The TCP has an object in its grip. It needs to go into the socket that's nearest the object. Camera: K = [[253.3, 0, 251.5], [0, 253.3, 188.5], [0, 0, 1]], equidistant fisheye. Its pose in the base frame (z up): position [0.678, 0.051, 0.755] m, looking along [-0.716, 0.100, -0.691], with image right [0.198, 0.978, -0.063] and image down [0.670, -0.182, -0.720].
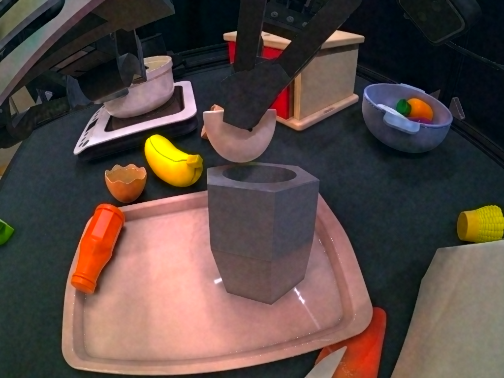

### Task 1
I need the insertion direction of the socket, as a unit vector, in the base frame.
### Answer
[0.43, -0.16, -0.89]
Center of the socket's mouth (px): [259, 172]

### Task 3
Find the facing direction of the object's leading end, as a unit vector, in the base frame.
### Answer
[0.41, -0.11, -0.91]

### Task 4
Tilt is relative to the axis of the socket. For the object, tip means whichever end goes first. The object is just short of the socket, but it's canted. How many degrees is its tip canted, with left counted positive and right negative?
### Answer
-2°

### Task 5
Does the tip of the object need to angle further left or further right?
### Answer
Further left
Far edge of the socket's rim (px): [258, 165]
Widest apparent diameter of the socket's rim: 74 px
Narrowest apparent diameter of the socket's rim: 18 px
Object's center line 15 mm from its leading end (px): [240, 135]

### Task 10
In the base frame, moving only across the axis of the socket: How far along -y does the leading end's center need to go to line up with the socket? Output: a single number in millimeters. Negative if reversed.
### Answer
-8.5

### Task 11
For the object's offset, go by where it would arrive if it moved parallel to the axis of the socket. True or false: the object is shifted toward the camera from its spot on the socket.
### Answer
False
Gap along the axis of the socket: 4.3 mm
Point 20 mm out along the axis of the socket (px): [260, 135]
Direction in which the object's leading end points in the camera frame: [0.03, 0.95, 0.32]

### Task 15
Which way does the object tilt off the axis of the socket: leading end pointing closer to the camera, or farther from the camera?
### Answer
Farther

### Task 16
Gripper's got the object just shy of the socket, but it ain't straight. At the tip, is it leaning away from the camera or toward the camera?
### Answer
Away
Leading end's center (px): [241, 161]

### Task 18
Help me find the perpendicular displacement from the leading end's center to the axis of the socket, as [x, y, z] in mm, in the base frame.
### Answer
[9.4, 8.5, 3.0]
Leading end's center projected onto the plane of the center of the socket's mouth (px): [241, 169]
